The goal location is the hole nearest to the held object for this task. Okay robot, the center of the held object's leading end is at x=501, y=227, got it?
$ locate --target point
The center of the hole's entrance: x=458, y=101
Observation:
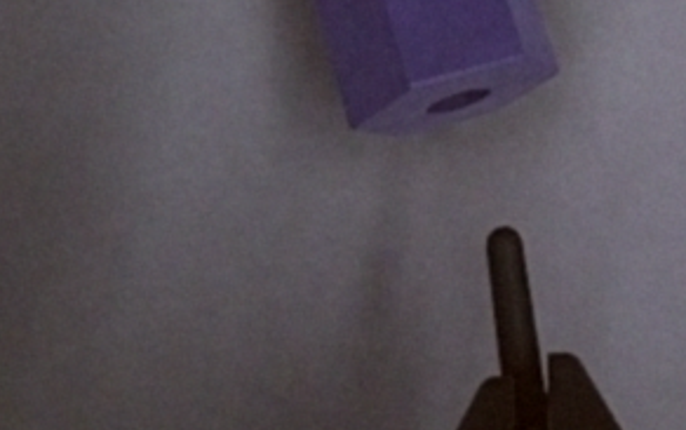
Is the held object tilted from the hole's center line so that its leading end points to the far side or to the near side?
near side

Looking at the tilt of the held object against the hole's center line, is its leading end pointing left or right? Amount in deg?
right, 9°

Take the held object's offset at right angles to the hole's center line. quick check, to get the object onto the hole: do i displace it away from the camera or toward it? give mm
away from the camera, 7.6 mm

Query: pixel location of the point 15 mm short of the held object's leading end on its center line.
x=519, y=358

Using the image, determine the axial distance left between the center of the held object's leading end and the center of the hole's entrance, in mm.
16.7 mm

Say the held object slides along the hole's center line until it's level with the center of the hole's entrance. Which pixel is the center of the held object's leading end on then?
x=457, y=86
